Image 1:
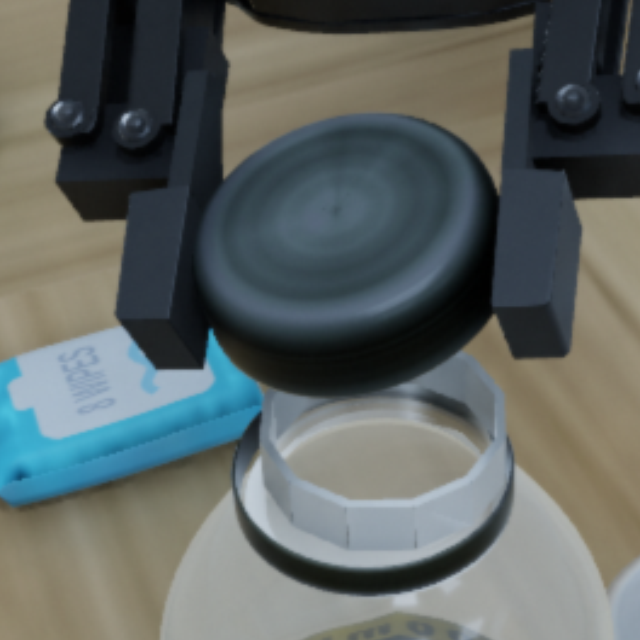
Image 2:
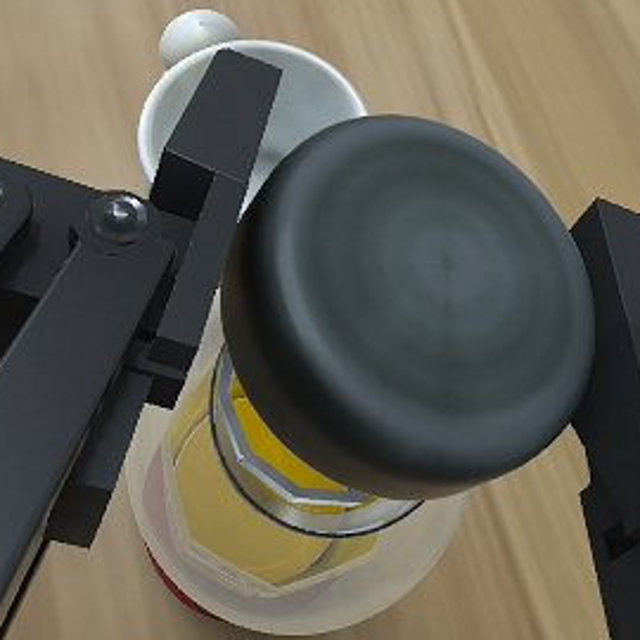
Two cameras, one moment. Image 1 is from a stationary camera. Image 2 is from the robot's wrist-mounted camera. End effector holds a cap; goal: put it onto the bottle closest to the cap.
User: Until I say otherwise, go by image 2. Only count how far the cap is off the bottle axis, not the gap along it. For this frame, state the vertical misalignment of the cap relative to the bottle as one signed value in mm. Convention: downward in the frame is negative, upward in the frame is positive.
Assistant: +1.6 mm

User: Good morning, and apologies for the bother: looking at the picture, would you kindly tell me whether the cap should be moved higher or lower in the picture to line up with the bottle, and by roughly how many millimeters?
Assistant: Lower, by 1.6 mm

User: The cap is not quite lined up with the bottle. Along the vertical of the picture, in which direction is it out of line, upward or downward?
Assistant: Upward

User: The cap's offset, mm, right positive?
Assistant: 2.0 mm

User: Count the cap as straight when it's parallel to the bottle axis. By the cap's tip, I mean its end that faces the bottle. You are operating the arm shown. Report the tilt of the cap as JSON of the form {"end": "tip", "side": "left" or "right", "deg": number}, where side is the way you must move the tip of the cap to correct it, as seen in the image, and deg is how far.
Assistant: {"end": "tip", "side": "right", "deg": 13}

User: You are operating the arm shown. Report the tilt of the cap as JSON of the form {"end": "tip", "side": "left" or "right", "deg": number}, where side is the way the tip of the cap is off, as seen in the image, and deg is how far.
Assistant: {"end": "tip", "side": "left", "deg": 13}

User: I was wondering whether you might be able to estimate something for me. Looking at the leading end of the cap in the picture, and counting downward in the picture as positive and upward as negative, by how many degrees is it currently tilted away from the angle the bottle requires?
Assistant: +5°

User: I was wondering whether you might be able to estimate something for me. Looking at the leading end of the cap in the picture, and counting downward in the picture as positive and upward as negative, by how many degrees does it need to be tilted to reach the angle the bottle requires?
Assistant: -5°
